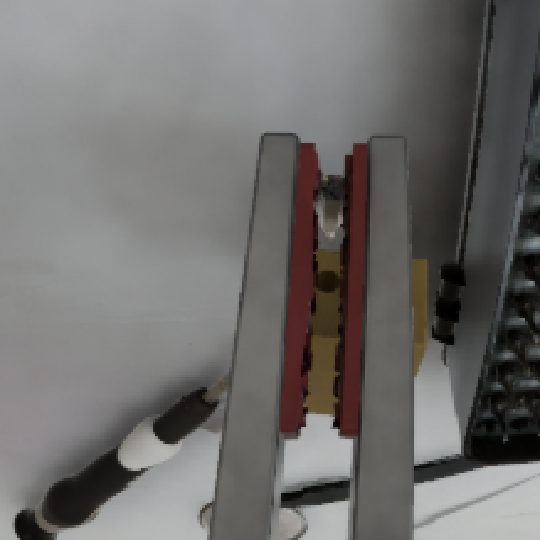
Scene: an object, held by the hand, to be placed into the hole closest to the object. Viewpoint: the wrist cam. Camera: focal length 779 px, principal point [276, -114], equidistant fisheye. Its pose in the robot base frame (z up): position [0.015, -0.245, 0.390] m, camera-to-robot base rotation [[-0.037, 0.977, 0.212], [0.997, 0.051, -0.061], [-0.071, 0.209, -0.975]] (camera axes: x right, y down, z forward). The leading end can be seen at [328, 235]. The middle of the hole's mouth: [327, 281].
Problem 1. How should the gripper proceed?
Swing the object's back end 20° farther from the camera, pivoting on its leading end. Move the object 1 mm right. Then guide it straight in.
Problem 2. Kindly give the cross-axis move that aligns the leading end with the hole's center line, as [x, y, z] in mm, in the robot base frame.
[0.1, 0.7, 0.4]
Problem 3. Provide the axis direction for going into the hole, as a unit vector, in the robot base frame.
[0.96, 0.00, -0.27]
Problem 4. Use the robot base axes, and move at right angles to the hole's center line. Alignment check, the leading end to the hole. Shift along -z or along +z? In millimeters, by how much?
0 mm
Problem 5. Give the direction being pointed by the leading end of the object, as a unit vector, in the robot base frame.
[0.81, 0.02, -0.59]
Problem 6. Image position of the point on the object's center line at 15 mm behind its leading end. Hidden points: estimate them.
[331, 209]
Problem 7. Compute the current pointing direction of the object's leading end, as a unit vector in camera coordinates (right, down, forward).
[0.03, 0.67, 0.74]
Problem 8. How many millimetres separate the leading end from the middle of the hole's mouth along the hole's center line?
15 mm
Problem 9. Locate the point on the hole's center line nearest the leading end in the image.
[332, 236]
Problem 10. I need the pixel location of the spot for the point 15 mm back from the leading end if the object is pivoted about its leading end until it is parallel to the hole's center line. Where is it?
[334, 181]
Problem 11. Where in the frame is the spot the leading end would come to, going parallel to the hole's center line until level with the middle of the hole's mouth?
[323, 279]
